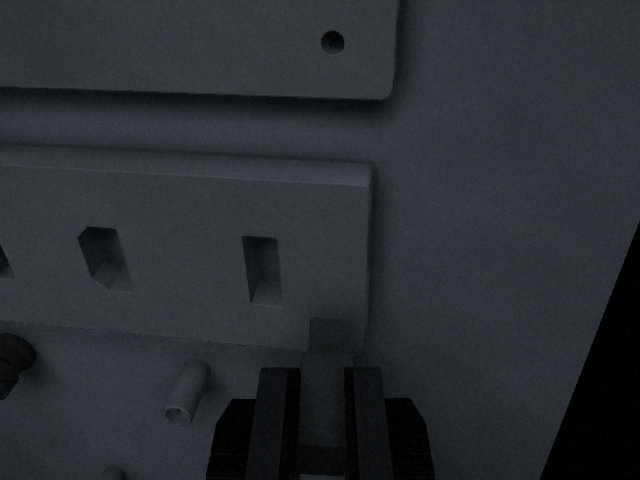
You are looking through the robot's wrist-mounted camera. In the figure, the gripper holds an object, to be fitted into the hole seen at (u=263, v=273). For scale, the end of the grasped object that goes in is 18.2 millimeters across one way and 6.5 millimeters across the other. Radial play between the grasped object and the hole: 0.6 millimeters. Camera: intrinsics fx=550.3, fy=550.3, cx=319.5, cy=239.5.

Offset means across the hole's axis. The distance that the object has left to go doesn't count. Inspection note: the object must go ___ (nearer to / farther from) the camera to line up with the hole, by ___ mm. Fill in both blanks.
Nearer to, 5.7 mm

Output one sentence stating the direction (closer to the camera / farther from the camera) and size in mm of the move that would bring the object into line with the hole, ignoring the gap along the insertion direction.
Move it 5.7 mm closer to the camera.

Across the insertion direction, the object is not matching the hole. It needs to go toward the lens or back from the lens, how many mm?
Toward the lens, 5.7 mm.

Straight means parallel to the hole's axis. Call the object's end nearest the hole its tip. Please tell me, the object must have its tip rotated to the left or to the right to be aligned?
To the right.

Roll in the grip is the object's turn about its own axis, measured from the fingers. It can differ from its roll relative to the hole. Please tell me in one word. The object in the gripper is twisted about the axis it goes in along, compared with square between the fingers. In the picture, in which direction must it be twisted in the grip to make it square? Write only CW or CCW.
CCW

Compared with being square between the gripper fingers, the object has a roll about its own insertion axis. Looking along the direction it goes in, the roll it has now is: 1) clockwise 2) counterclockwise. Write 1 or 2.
1

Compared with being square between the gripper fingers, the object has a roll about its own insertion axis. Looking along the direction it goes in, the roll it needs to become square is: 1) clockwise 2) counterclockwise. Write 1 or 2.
2

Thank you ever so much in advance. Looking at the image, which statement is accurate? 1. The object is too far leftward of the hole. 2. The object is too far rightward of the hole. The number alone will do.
2

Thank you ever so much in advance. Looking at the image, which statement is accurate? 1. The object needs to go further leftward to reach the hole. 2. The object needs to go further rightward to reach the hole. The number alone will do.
1

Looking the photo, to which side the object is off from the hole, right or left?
Right

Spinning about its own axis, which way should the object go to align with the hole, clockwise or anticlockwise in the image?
It should go anticlockwise.

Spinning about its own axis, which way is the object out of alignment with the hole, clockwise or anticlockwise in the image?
It's out clockwise.
